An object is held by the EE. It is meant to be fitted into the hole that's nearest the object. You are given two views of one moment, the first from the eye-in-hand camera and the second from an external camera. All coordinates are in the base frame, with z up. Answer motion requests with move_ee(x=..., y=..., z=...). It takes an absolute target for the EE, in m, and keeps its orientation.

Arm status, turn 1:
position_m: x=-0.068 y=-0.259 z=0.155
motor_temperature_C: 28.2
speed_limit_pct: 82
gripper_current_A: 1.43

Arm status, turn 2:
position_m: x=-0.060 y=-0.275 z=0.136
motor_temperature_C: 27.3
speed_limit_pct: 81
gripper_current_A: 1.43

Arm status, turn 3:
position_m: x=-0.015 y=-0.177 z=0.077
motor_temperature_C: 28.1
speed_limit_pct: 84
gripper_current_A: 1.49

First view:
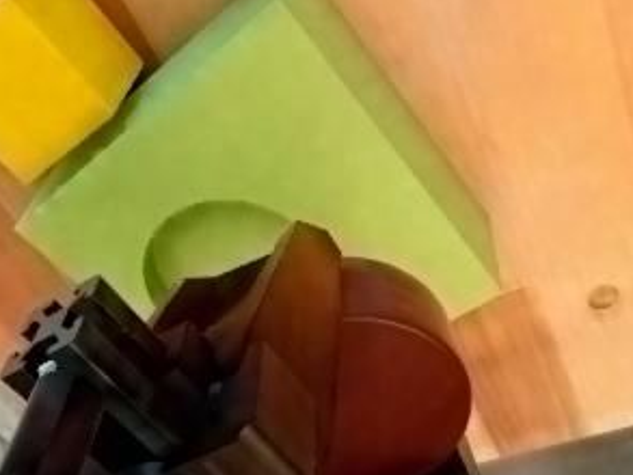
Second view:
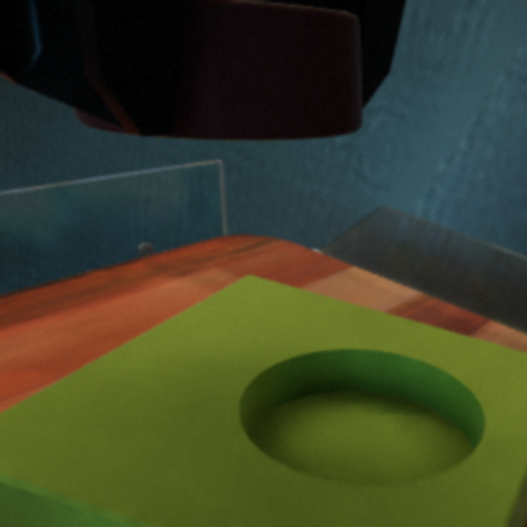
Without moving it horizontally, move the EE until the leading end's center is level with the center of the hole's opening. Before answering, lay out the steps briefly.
Now at x=-0.015 y=-0.177 z=0.077
Move by x=0.000 y=0.000 z=-0.041
x: -0.015 + 0.000 = -0.015
y: -0.177 + 0.000 = -0.177
z: 0.077 - 0.041 = 0.036
So: move_ee(x=-0.015, y=-0.177, z=0.036)
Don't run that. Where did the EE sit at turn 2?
x=-0.060 y=-0.275 z=0.136
